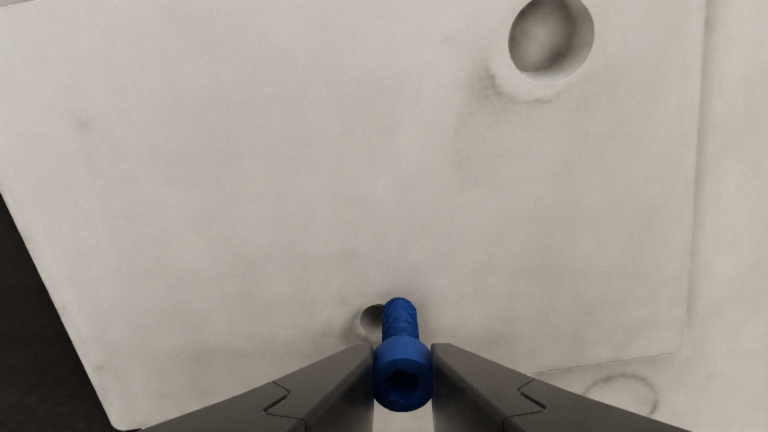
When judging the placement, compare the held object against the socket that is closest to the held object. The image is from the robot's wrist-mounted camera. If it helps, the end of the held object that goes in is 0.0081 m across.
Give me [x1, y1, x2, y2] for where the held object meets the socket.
[270, 200, 470, 400]
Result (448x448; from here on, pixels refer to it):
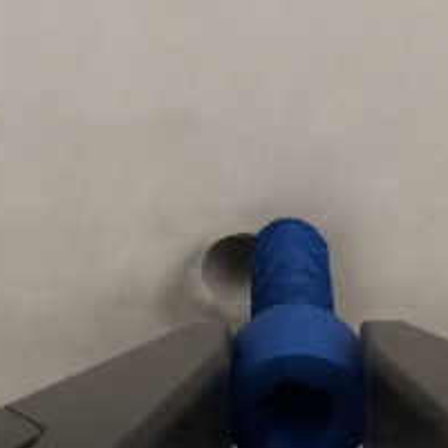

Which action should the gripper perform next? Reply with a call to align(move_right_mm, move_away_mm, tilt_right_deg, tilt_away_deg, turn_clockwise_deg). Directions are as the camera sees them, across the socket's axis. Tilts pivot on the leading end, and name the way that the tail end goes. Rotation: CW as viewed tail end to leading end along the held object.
align(-5.1, 3.1, 1, 4, 0)
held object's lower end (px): (289, 251)
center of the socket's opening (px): (243, 270)
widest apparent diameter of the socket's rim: 82 px
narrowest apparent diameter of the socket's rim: 69 px
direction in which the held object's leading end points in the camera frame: [0.00, -0.34, 0.94]
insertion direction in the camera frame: [-0.01, -0.40, 0.92]
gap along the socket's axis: 1.5 mm
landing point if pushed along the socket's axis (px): (289, 244)
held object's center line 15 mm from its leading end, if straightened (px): (295, 339)
